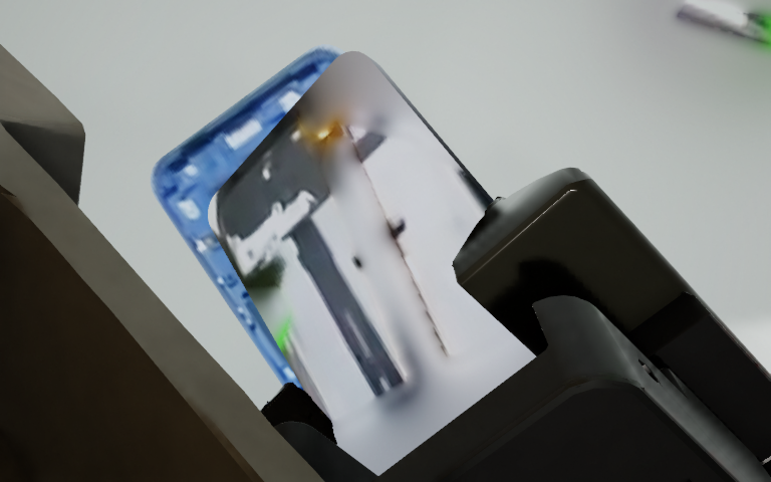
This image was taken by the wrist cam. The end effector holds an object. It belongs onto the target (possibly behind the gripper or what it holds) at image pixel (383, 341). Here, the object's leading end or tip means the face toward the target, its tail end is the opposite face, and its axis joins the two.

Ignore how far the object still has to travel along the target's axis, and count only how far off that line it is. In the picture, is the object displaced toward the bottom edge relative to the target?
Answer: No
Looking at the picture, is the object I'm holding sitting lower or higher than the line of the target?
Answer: higher
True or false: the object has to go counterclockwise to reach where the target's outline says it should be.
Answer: False.
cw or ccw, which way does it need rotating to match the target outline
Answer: cw
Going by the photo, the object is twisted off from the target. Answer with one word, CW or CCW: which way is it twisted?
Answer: CCW
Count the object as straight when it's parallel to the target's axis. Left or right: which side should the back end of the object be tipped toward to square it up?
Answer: Right
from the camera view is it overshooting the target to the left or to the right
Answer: to the right
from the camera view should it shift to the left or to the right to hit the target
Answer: to the left
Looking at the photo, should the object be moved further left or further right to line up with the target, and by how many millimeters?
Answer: Further left, 15 mm
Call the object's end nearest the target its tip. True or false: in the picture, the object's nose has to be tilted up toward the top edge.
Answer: True
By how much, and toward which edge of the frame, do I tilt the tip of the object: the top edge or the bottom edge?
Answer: 9.9° toward the top edge
